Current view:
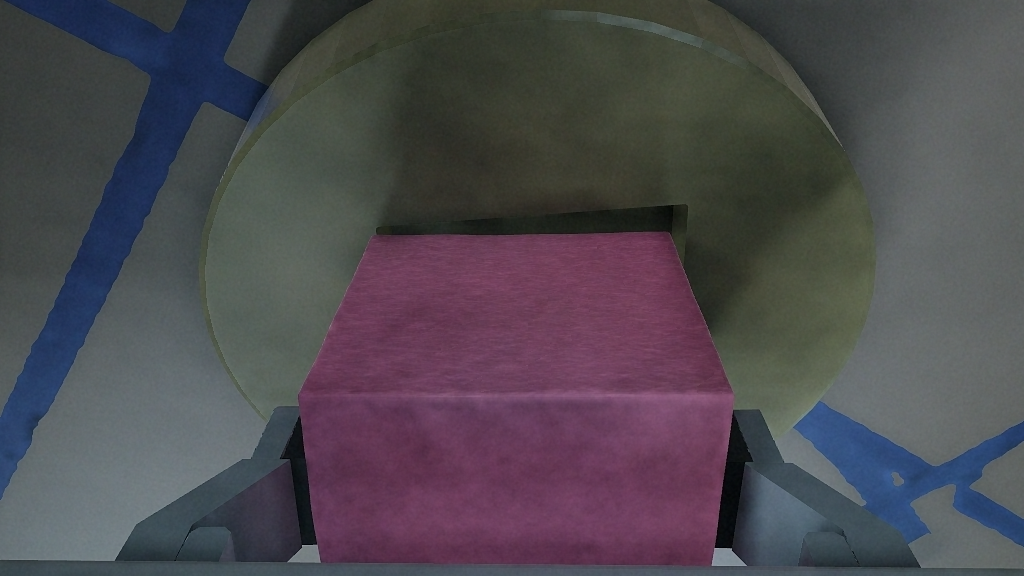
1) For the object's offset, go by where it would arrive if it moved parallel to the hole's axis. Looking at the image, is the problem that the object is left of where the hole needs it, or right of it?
It's left of it.
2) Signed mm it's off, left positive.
4 mm
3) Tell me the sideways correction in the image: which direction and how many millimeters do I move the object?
Right, 4 mm
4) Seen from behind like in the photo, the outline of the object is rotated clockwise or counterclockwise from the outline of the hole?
clockwise
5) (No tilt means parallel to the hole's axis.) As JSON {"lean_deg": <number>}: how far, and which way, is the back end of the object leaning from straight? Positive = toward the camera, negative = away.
{"lean_deg": 15}
